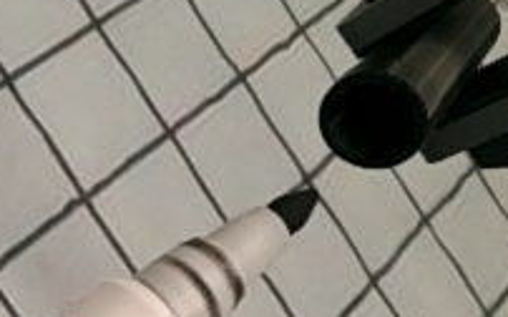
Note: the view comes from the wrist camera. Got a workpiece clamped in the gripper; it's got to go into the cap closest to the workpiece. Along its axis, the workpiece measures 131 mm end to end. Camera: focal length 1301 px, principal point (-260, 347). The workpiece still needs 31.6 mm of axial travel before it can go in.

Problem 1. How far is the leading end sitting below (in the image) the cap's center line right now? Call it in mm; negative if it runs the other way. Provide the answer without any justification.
-4.2
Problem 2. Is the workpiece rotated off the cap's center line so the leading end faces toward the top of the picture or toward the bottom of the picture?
Up
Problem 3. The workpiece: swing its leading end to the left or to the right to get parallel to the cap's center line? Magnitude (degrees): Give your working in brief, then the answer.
Leading end at (316, 192)
20 mm back along its center line: (204, 277)
If it were straight, that would be at (257, 258)
The difference has a component of 50.6 px to the left
At about 7.83 px/mm, that's 50.6 / 7.83 = 6.5 mm
Its back end leans asin(6.5 / 20) = 19° that way, so its leading end points to the right
Final answer: Left, 19 degrees
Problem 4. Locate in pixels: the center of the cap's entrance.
(370, 123)
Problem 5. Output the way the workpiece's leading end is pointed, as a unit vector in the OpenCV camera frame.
[0.80, -0.59, 0.11]
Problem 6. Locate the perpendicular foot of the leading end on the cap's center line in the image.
(291, 211)
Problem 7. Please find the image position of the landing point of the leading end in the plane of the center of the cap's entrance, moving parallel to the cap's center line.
(394, 103)
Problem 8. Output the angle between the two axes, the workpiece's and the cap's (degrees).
30 degrees
